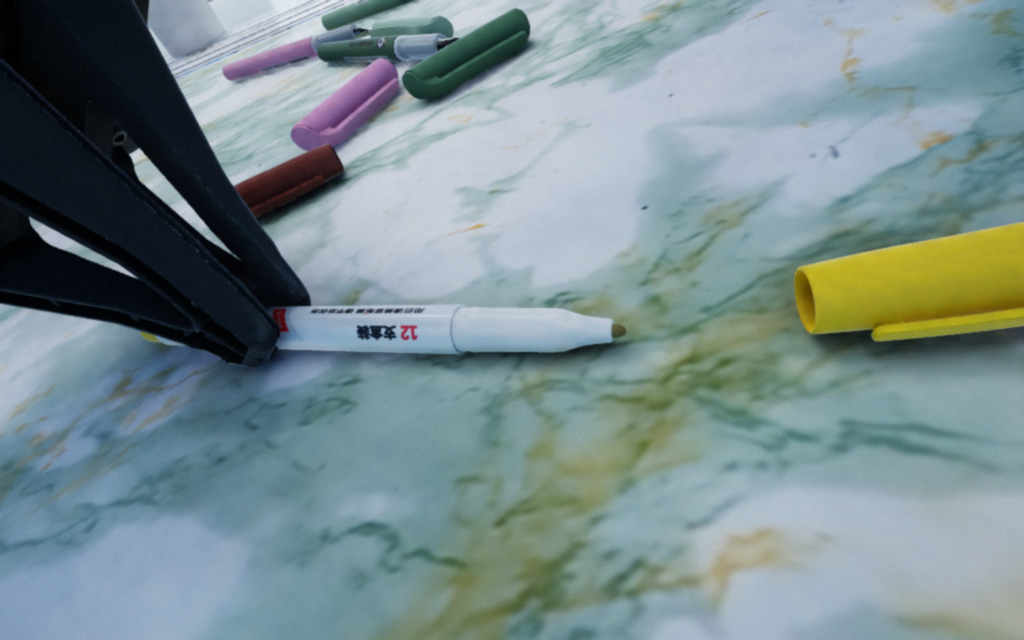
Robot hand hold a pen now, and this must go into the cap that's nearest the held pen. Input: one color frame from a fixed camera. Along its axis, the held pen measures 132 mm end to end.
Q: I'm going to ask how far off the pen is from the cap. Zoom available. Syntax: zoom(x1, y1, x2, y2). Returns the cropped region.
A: zoom(490, 140, 910, 560)
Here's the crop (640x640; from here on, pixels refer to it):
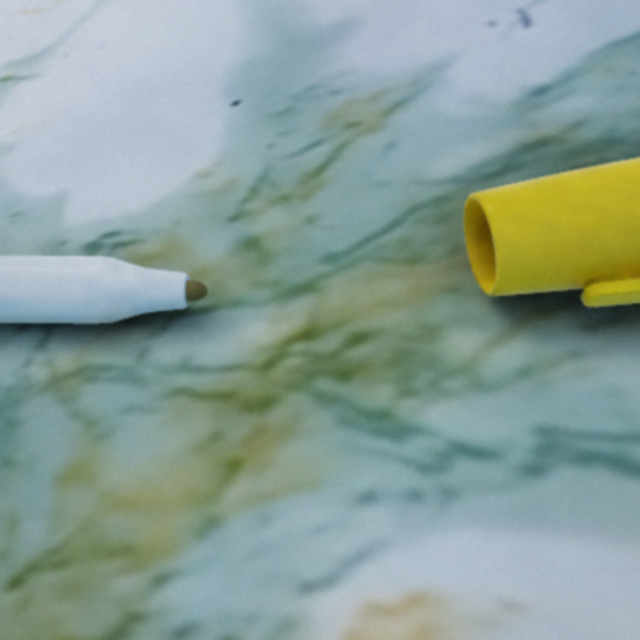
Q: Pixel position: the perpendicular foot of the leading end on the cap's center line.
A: (205, 288)
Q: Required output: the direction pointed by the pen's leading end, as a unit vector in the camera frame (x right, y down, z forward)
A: [0.91, 0.00, -0.41]
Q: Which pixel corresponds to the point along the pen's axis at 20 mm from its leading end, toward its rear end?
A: (47, 289)
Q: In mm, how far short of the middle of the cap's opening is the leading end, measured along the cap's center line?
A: 27.4 mm
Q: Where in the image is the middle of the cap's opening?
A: (479, 244)
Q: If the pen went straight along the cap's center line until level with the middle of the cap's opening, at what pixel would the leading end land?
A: (471, 249)
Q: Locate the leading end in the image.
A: (207, 290)
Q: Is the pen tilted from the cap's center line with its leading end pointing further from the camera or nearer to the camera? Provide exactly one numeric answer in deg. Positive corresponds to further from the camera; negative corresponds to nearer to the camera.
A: -8.3
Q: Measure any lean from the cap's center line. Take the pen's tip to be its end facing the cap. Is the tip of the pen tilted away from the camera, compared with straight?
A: No
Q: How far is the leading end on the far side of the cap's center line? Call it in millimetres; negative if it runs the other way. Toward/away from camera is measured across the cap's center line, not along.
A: 3.1
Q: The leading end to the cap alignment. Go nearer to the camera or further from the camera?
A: nearer
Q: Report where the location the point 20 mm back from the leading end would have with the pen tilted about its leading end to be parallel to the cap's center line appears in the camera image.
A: (41, 316)
